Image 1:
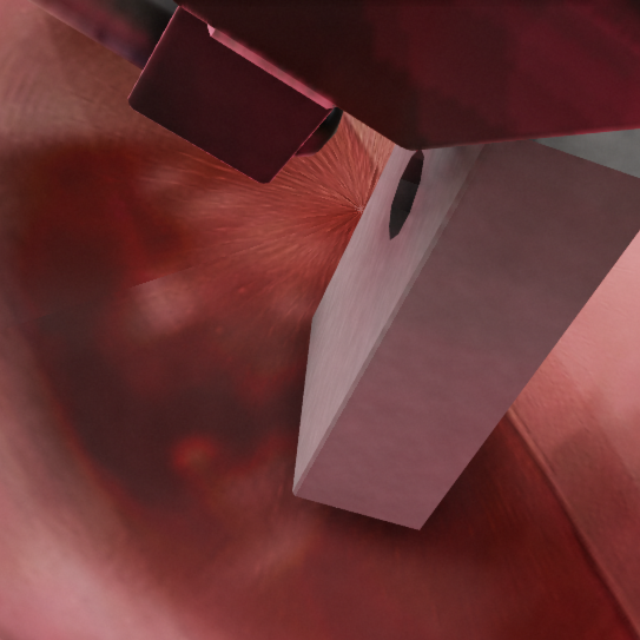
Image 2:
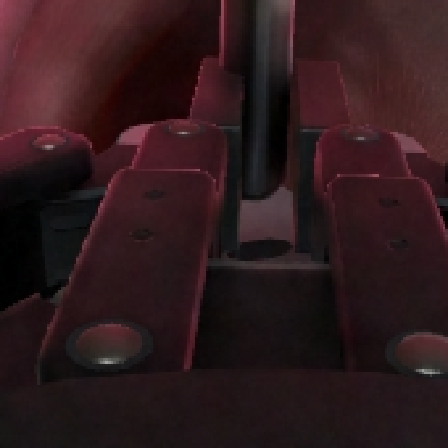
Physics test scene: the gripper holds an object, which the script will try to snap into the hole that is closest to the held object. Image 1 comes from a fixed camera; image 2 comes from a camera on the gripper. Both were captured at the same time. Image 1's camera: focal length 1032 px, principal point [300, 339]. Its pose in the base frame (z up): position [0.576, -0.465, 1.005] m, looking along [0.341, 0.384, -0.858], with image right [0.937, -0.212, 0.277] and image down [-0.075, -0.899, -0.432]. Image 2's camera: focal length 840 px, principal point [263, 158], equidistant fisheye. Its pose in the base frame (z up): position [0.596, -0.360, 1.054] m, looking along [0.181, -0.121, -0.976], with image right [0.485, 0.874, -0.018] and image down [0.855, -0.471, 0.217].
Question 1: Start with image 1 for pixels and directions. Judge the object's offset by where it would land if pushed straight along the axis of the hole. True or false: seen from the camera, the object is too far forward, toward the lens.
True
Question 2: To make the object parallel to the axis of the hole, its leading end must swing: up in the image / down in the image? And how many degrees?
Up, 13 degrees
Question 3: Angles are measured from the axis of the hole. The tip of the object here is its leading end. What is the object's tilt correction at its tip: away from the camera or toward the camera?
The tip needs 3° toward the camera.
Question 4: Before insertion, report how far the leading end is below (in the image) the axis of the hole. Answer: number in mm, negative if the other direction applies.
-5.3
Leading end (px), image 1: [336, 132]
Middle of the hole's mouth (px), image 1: [405, 194]
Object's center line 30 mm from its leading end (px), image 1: [146, 14]
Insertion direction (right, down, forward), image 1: [0.94, 0.28, 0.16]
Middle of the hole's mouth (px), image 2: [259, 249]
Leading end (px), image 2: [251, 197]
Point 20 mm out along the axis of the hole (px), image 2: [248, 156]
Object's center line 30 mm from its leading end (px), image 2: [256, 49]
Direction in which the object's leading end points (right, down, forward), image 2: [-0.03, 0.92, 0.39]
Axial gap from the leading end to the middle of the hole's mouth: 13.4 mm
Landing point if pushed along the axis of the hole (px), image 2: [258, 262]
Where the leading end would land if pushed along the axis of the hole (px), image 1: [425, 162]
